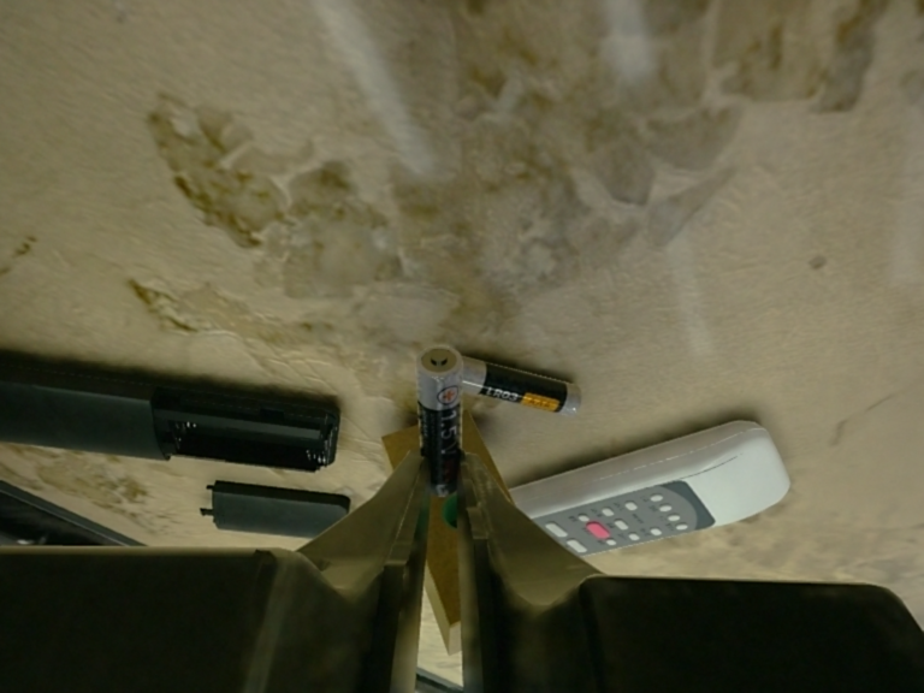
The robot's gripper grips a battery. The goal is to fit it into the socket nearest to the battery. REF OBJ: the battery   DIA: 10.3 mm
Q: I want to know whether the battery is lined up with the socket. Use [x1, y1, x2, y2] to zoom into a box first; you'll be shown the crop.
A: [300, 380, 530, 610]
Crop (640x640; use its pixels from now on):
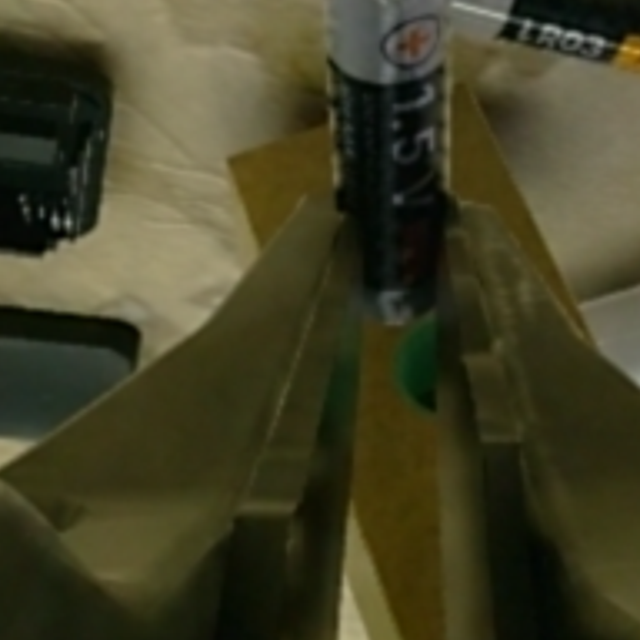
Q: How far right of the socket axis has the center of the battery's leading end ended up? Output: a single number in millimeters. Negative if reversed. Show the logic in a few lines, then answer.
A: Leading end at (393, 280), socket at (450, 365)
Gap along the axis ≈ 23.0 mm
Pushed straight in, it lands at (393, 385)
Its miss has a component of 56.1 px left
Scale that way ≈ 9.31 px/mm
Offset = 56.1 / 9.31 = 6.0 mm
Final answer: -6.0
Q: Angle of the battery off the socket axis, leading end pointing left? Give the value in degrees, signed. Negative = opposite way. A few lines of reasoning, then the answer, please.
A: Leading end at (393, 280)
30 mm back along its center line: (388, 61)
If it were straight, that would be at (394, 99)
The difference has a component of 7.2 px left
At about 12.17 px/mm, that's 7.2 / 12.17 = 0.6 mm
Its tail end leans asin(0.6 / 30) = 1° that way, so its leading end points right
Final answer: -1
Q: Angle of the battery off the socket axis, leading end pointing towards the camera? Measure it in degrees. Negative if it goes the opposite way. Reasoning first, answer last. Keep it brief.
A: If it were straight, the battery would be seen about 28° from end-on
It's seen about 36° from end-on
Its tail end leans 36 - 28 = 8° farther from the camera, so its leading end points closer to the camera
Final answer: 8
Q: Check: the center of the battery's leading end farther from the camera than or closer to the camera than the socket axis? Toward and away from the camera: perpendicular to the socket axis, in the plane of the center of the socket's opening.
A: closer
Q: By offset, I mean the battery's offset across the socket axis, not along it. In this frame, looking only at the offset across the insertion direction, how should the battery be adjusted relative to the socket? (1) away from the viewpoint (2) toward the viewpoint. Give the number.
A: 1
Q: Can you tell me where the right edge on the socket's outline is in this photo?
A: (501, 367)
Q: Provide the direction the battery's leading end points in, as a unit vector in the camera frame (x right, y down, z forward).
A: [-0.01, 0.76, 0.65]
